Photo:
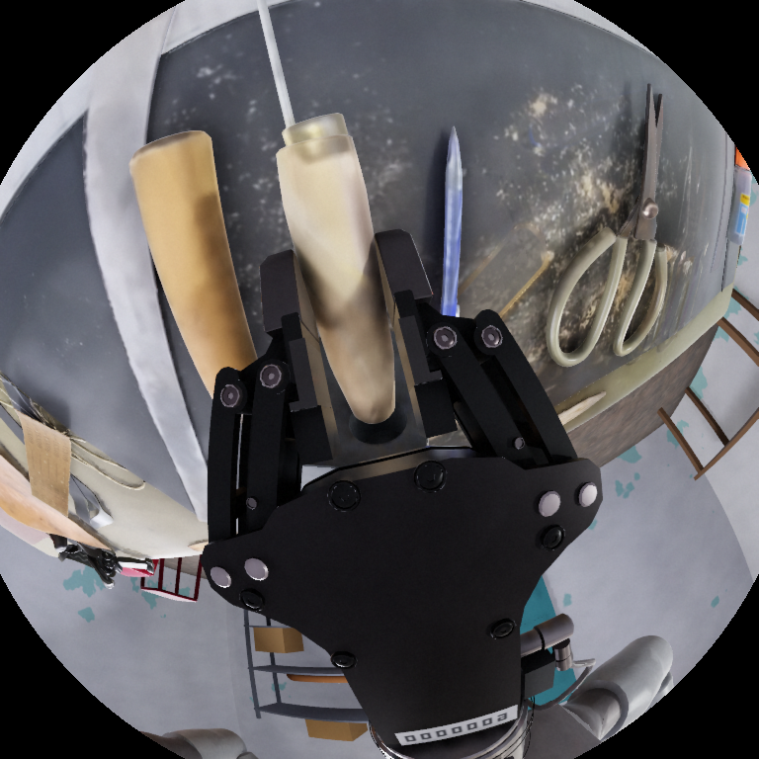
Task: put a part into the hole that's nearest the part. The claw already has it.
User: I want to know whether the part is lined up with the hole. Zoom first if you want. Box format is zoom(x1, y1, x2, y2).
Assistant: zoom(230, 220, 550, 540)
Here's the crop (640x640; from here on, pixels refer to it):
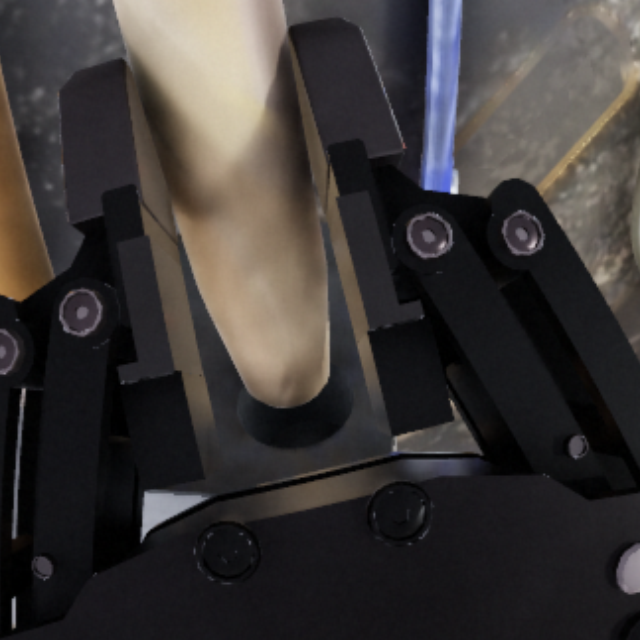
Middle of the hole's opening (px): (294, 400)
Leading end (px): (289, 382)
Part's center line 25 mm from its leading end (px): (262, 281)
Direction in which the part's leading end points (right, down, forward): [0.16, 0.71, 0.69]
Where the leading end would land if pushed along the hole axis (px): (291, 391)

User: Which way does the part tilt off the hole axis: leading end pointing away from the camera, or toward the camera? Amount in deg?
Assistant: Toward, 0.7 deg

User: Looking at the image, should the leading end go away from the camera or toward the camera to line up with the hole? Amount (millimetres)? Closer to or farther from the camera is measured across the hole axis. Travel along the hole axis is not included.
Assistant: Toward, 2.2 mm

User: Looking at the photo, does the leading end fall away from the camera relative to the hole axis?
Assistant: Yes

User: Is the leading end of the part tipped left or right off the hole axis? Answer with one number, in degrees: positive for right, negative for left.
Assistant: 0.4

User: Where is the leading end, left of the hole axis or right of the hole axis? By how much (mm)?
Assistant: Left, 0.2 mm
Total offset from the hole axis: 2.2 mm
